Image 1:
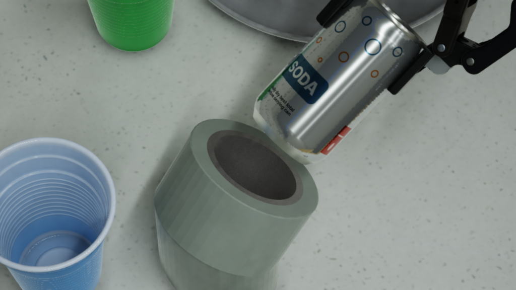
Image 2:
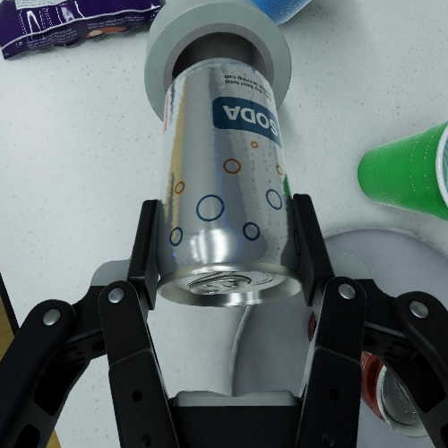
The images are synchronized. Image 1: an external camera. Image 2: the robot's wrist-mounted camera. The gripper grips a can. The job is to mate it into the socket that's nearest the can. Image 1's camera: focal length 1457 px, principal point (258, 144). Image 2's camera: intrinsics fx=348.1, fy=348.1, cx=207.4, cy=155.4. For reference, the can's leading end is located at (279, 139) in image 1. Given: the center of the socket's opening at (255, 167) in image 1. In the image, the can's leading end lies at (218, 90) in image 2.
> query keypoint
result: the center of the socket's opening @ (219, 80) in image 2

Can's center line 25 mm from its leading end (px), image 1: (306, 110)
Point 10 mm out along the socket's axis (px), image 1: (263, 155)
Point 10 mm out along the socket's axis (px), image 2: (221, 87)
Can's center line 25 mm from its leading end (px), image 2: (220, 126)
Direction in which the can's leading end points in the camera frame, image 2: [-0.02, -0.82, 0.57]
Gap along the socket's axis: 30.3 mm
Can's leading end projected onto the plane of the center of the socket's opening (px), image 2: (211, 70)
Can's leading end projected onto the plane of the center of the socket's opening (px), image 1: (256, 175)
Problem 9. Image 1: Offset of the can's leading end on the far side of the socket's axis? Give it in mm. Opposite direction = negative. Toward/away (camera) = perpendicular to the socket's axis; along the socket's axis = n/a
-8.1
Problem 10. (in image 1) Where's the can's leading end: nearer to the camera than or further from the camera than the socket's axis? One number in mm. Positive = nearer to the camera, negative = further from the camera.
8.1
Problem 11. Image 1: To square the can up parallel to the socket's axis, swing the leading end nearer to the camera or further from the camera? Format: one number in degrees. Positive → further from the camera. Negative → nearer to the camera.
19
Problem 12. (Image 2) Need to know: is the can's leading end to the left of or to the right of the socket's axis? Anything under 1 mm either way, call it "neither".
Left
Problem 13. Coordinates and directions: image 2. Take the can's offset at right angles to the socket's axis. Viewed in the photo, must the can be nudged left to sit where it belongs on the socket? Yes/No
No
